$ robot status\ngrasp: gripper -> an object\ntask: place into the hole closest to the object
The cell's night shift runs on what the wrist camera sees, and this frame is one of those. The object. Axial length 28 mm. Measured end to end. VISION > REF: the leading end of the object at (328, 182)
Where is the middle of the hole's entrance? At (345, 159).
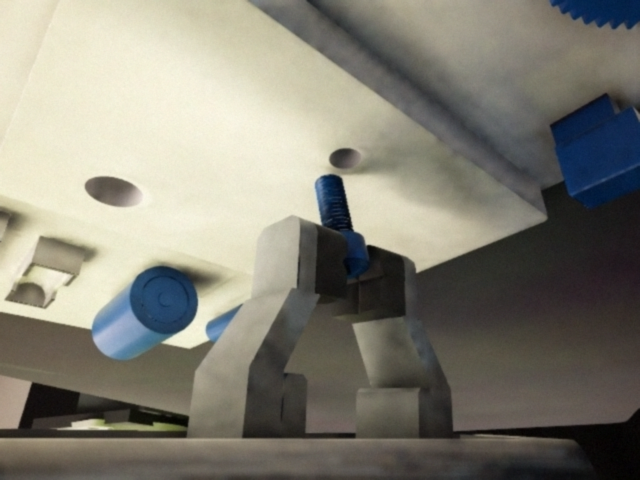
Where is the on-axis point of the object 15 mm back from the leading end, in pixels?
(337, 226)
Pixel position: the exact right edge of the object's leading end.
(342, 179)
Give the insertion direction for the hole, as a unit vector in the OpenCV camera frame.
[0.00, -0.88, 0.48]
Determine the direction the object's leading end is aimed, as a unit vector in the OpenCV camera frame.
[-0.15, -0.85, 0.50]
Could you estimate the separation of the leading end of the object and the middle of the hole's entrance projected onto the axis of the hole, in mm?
5.2
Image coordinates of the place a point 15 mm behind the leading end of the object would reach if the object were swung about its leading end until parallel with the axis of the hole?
(329, 228)
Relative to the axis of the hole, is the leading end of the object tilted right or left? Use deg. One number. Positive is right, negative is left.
-8
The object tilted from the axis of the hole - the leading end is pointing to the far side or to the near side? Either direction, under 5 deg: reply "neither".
neither
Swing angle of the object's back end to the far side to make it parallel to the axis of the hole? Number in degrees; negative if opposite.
+1
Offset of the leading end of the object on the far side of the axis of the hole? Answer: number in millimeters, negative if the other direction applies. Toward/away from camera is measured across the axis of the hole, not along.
+3.4
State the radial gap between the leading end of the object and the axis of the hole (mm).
6.0
